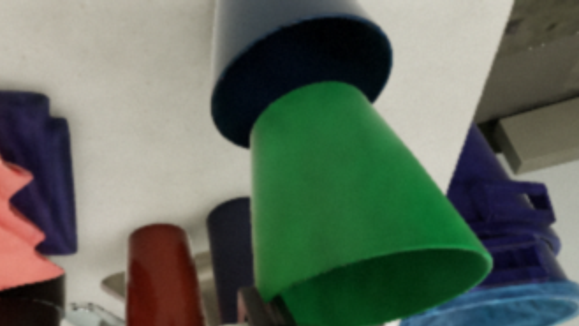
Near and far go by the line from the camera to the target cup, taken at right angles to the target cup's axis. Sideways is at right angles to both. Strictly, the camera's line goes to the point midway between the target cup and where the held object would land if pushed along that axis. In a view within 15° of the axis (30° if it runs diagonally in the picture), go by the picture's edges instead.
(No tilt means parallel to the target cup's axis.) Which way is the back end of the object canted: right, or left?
It's canted right.
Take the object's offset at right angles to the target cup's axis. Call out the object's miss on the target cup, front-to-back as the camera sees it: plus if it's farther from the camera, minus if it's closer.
+5 mm
